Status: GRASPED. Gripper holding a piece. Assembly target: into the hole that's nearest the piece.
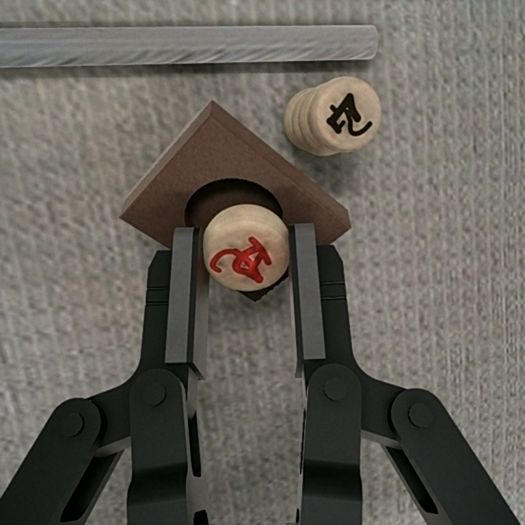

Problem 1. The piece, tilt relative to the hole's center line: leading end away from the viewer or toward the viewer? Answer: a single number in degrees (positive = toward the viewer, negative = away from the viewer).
-5

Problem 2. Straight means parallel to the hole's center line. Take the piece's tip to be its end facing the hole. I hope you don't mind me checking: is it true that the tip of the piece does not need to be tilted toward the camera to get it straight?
No

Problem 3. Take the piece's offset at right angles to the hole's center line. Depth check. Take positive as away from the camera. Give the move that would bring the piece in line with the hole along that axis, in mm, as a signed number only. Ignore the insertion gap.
+1.7

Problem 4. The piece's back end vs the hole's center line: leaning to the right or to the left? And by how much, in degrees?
0°

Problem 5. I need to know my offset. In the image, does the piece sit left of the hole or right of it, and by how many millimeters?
Right of it, 4.3 mm

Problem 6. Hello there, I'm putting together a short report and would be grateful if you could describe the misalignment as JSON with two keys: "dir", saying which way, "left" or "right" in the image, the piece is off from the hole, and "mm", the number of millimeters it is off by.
{"dir": "right", "mm": 4.3}
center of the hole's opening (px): [233, 220]
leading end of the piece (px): [247, 237]
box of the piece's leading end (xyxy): [206, 201, 288, 269]
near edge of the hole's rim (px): [235, 178]
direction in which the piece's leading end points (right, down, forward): [0.00, -0.60, 0.80]
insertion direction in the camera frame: [0.00, -0.67, 0.75]
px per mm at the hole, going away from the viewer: 2.6
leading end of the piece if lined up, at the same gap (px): [232, 241]
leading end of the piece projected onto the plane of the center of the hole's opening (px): [248, 217]
